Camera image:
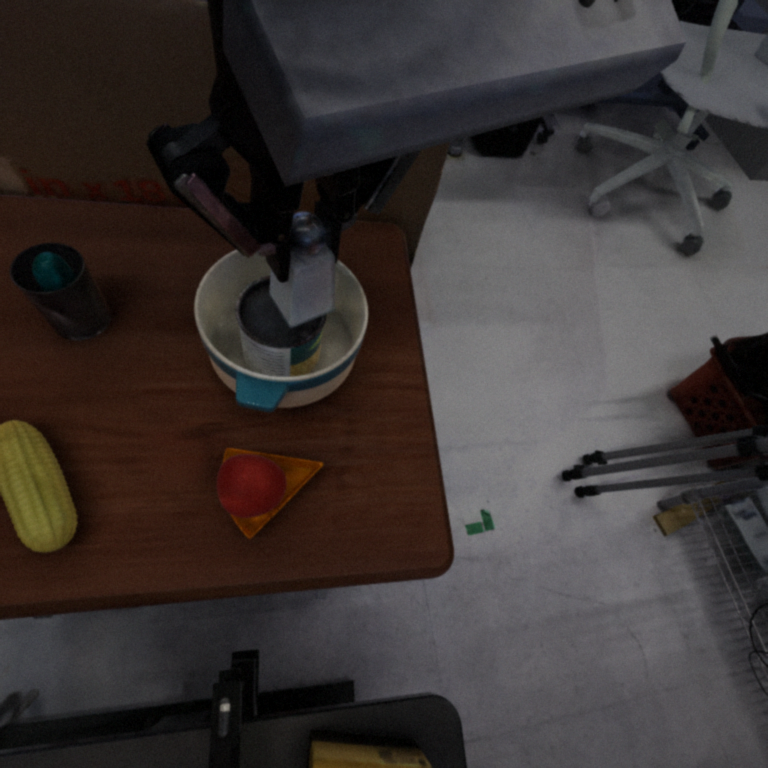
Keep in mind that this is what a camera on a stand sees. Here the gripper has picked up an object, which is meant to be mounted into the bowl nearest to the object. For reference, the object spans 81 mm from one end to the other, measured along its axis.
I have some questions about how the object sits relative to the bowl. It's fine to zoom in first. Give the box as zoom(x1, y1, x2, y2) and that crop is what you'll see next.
zoom(120, 160, 490, 530)
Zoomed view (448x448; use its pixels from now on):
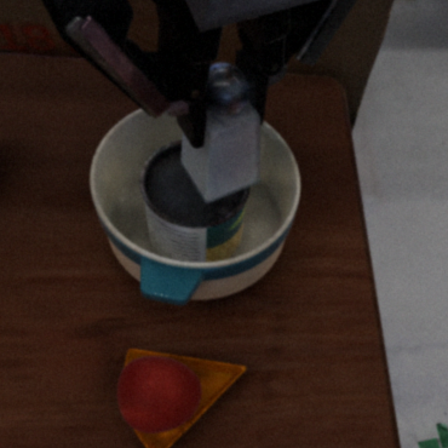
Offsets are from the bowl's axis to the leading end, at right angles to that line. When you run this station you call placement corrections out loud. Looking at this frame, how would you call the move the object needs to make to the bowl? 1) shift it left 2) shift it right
1
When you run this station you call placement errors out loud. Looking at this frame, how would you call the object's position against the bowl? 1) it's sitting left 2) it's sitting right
2
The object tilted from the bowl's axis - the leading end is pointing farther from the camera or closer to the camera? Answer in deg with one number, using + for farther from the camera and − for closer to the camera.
0
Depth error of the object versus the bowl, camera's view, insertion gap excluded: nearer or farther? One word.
nearer
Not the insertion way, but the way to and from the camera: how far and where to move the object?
2.9 mm farther from the camera
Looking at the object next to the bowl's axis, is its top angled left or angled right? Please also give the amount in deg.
1° left
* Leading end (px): (220, 173)
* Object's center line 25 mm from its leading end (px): (221, 146)
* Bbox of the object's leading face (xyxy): [180, 143, 261, 205]
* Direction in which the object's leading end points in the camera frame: [-0.17, 0.45, 0.87]
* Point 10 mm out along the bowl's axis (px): (199, 164)
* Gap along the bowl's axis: 6.9 mm
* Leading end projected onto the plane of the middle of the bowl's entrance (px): (220, 180)
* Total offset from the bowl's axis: 13.0 mm
